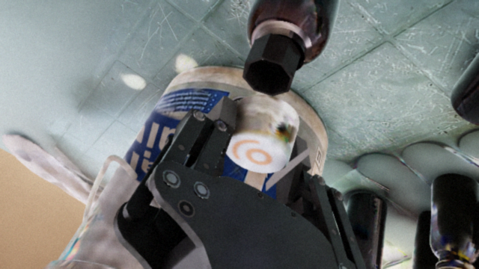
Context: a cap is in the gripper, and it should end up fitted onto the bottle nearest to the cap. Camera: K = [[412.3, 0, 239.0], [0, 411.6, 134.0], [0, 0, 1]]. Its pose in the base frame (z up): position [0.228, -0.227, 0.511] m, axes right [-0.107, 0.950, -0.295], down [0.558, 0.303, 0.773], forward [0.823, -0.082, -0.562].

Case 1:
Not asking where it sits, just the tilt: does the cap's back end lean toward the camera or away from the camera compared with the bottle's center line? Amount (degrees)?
0°

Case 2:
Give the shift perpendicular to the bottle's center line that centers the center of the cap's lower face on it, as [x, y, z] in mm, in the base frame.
[-1.6, -5.9, 0.0]

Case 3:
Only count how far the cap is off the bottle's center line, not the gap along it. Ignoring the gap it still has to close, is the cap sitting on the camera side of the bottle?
No

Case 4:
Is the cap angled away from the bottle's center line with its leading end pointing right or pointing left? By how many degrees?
left, 2°

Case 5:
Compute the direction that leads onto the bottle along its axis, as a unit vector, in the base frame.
[0.00, 0.00, -1.00]

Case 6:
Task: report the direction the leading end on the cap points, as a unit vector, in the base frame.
[0.01, -0.03, -1.00]
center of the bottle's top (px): [267, 77]
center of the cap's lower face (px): [266, 118]
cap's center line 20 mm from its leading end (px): [255, 152]
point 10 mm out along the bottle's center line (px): [261, 91]
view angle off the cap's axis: 52°
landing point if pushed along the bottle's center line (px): [278, 83]
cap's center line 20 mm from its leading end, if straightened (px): [254, 152]
